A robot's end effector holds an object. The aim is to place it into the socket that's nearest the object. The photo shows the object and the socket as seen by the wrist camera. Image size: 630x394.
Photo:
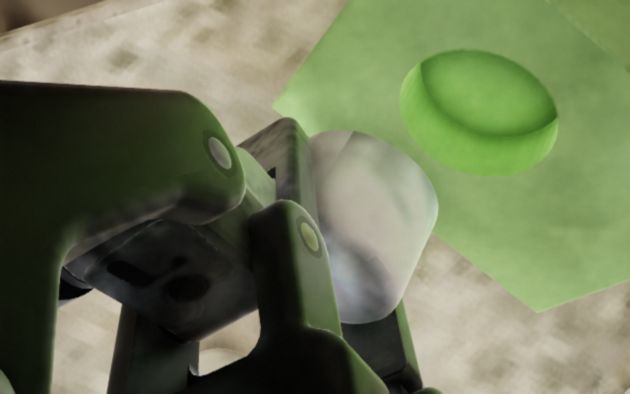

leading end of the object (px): (364, 190)
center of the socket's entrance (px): (474, 117)
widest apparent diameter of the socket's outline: 162 px
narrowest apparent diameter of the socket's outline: 122 px
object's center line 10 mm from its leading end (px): (343, 225)
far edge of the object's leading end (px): (346, 230)
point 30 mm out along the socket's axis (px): (426, 222)
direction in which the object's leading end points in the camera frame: [0.43, -0.69, 0.59]
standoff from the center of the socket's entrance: 21.6 mm
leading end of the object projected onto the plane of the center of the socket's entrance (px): (402, 122)
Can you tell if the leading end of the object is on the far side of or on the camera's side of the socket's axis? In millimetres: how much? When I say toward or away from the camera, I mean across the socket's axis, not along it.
10.4 mm to the far side
